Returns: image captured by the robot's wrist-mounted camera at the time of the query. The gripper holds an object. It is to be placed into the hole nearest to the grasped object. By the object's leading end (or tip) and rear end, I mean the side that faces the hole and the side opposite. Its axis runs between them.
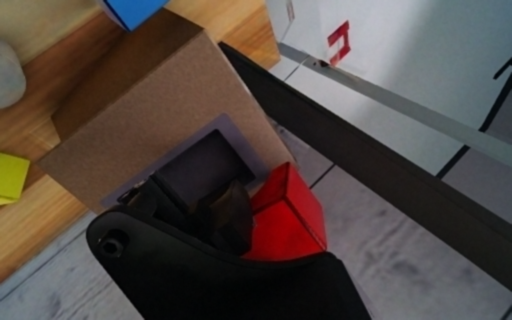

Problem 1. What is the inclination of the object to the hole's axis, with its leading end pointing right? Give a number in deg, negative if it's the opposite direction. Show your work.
Leading end at (253, 212)
20 mm back along its center line: (247, 239)
If it were straight, that would be at (258, 240)
The difference has a component of 10.7 px left
At about 2.3 px/mm, that's 10.7 / 2.3 = 4.7 mm
Its rear end leans asin(4.7 / 20) = 14° that way, so its leading end points right
=> 14

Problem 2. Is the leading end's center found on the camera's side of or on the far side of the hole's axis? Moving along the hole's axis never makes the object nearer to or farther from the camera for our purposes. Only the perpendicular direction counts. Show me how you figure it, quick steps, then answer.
Leading end at (253, 212), hole at (186, 188)
Gap along the axis ≈ 14.7 mm
Pushed straight in, it lands at (251, 196)
Its miss has a component of 6.6 px away from the camera
Scale that way ≈ 1.62 px/mm
Offset = 6.6 / 1.62 = 4.1 mm
=> far side

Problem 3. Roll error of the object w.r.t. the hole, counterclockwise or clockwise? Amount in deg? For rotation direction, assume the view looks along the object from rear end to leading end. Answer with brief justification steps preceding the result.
Across its leading end, its midline runs from (236, 191) to (270, 233)
Matched to the hole, that would run from (236, 190) to (269, 233)
So it's rolled about 2° counterclockwise
=> counterclockwise, 2 degrees

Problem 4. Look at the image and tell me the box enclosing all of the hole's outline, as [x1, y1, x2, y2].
[115, 127, 257, 240]

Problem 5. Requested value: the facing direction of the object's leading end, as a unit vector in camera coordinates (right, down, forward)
[0.14, -0.42, 0.90]

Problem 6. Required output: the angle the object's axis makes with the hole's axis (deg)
13 degrees
